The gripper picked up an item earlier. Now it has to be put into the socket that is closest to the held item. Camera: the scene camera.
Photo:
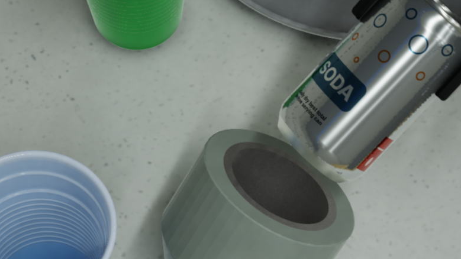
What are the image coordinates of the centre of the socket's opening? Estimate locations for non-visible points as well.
(280,185)
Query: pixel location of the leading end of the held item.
(308,153)
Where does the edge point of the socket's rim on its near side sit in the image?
(265,208)
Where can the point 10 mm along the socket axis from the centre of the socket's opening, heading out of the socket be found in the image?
(289,172)
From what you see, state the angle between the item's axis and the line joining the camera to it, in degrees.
81
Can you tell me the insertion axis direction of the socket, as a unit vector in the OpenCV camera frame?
[-0.48, 0.73, 0.48]
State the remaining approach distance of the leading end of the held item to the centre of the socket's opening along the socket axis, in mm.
30 mm
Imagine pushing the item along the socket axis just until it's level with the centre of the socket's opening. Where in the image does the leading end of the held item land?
(281,195)
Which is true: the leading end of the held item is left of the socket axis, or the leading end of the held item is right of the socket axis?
right
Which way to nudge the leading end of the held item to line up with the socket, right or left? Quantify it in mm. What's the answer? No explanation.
3 mm left
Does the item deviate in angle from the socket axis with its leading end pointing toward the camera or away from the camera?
toward
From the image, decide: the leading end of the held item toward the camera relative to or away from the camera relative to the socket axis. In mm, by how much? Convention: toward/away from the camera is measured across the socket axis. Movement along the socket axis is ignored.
8 mm toward
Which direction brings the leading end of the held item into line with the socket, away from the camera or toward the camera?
away
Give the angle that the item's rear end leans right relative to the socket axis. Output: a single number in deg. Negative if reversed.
+9
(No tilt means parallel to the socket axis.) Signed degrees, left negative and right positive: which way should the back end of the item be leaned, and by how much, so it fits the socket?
-9°
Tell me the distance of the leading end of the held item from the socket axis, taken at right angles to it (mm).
9
